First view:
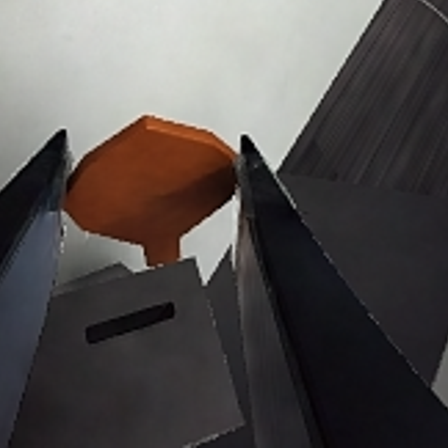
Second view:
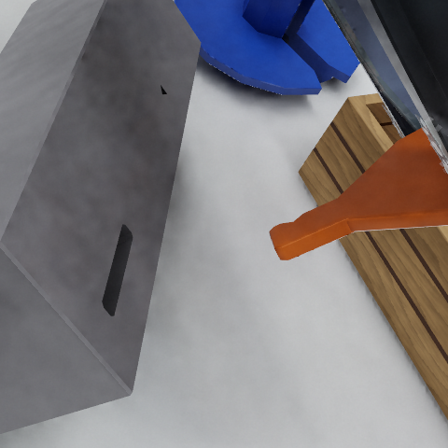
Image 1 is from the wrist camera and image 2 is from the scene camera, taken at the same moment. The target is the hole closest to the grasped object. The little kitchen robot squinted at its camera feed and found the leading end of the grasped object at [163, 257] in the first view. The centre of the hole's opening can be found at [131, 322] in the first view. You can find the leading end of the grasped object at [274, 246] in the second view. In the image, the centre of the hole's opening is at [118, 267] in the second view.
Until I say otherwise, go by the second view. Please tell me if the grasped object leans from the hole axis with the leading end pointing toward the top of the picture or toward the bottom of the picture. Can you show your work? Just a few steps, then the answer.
Leading end at [274, 246]
20 mm back along its center line: [390, 195]
If it were straight, that would be at [391, 202]
The difference has a component of 7.2 px toward the top of the picture
At about 6.42 px/mm, that's 7.2 / 6.42 = 1.1 mm
Its back end leans asin(1.1 / 20) = 3° that way, so its leading end points toward the bottom of the picture
=> down
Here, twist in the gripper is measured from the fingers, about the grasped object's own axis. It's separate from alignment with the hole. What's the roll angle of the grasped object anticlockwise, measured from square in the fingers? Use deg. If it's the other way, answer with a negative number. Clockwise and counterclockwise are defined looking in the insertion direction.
12
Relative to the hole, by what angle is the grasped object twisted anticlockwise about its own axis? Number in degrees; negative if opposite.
-7
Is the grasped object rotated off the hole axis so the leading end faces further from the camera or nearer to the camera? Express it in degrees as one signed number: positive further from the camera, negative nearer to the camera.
-15
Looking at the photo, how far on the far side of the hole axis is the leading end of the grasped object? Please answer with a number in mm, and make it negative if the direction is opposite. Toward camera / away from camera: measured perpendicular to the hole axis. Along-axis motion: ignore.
0.2
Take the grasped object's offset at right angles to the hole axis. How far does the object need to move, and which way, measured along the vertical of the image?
6.2 mm toward the top
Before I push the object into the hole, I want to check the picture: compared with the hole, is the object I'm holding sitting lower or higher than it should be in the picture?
lower
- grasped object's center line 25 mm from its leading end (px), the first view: [156, 210]
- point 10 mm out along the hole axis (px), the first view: [138, 311]
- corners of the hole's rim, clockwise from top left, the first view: [84, 327], [172, 300], [176, 316], [87, 345]
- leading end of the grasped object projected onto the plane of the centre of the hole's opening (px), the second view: [131, 299]
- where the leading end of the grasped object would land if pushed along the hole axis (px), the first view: [139, 295]
